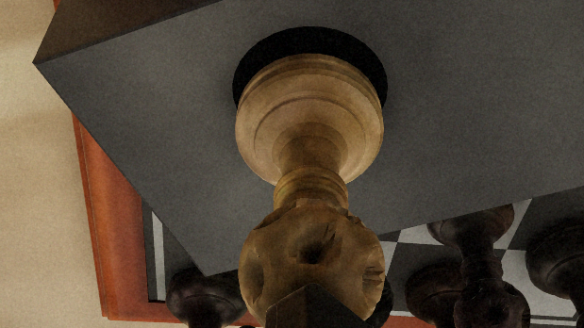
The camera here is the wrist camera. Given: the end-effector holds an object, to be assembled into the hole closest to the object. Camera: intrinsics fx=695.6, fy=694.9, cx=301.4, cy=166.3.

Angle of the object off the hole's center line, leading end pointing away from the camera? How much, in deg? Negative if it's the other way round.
8
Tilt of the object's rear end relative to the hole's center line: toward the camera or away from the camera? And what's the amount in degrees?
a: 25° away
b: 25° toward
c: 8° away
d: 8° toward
d
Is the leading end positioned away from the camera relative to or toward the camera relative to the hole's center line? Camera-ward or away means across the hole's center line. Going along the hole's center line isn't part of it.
Away
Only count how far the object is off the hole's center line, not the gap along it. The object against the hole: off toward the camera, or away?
away
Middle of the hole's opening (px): (309, 92)
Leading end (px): (309, 115)
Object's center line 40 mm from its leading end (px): (314, 256)
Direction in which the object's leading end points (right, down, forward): [-0.01, -0.59, 0.80]
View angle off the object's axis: 32°
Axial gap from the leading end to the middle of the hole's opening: 3.9 mm
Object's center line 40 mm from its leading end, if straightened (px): (311, 282)
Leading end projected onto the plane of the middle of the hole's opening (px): (308, 102)
